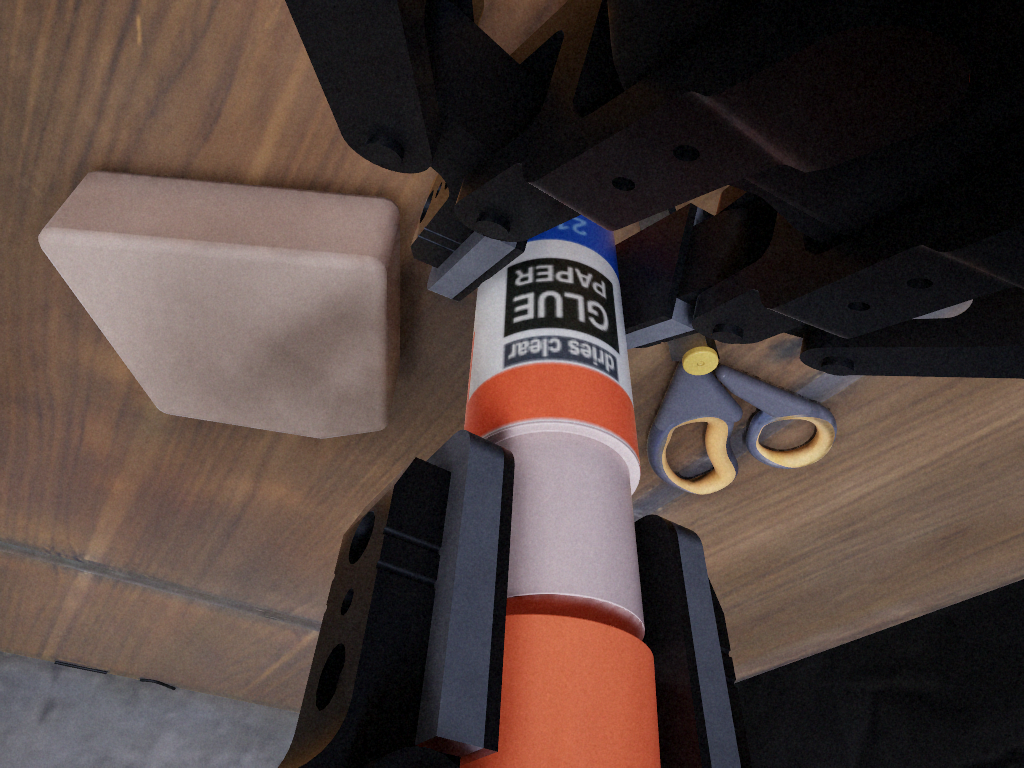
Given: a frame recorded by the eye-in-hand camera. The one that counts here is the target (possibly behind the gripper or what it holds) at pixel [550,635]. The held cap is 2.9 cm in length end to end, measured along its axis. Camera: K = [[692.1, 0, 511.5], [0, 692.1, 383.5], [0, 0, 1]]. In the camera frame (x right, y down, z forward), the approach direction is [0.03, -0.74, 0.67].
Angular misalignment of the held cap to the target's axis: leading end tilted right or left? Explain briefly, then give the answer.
Leading end at (544, 657)
10 mm back along its center line: (541, 744)
If it were straight, that would be at (544, 744)
The difference has a component of 3.0 px left
At about 8.62 px/mm, that's 3.0 / 8.62 = 0.3 mm
Its rear end leans asin(0.3 / 10) = 2° that way, so its leading end points right
Final answer: right
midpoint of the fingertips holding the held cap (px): (546, 550)
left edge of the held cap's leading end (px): (438, 652)
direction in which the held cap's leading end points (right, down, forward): [0.06, -0.75, 0.66]
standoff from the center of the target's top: 2.8 mm
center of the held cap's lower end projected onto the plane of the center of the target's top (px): (544, 635)
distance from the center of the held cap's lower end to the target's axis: 0.9 mm
